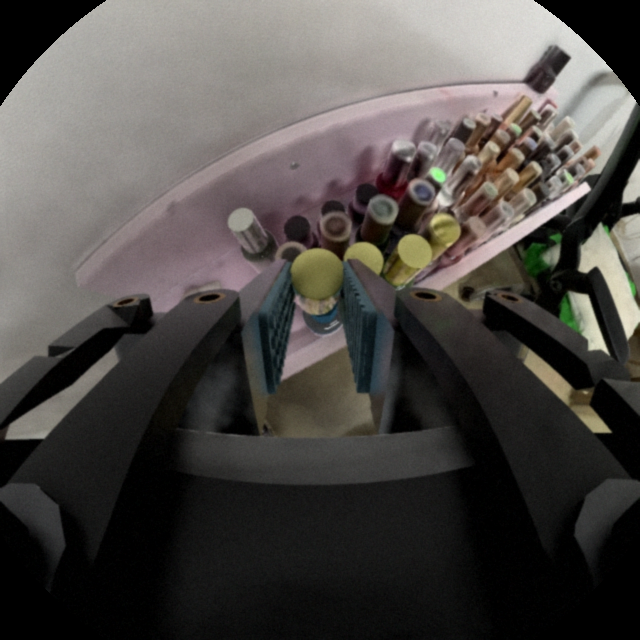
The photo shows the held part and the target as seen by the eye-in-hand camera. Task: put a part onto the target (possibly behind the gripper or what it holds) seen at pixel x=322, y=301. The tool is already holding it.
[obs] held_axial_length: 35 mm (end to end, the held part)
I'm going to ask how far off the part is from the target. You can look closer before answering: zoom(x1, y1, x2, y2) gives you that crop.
zoom(270, 250, 370, 350)
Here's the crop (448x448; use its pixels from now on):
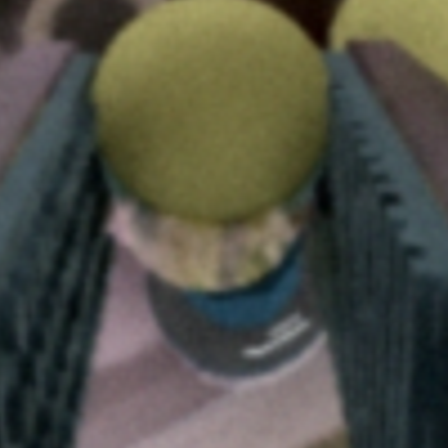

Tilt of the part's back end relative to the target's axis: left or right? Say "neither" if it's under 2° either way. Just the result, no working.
Right

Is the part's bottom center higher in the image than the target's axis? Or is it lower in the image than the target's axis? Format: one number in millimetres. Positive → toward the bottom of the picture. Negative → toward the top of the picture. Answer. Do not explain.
-3

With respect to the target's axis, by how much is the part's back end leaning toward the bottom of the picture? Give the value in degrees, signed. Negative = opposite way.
-1
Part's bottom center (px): [210, 199]
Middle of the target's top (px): [233, 231]
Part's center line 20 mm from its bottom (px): [211, 150]
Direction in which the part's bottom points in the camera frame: [-0.02, 0.14, 0.99]
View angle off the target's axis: 11°
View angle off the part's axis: 13°
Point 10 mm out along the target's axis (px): [230, 214]

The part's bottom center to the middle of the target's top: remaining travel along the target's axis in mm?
Can't tell exactly when looking along the axis: about 0 to 12 mm. A look from the side would settle it.
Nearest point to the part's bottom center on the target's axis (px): [232, 228]
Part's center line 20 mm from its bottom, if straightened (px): [200, 155]
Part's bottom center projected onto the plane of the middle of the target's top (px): [211, 202]
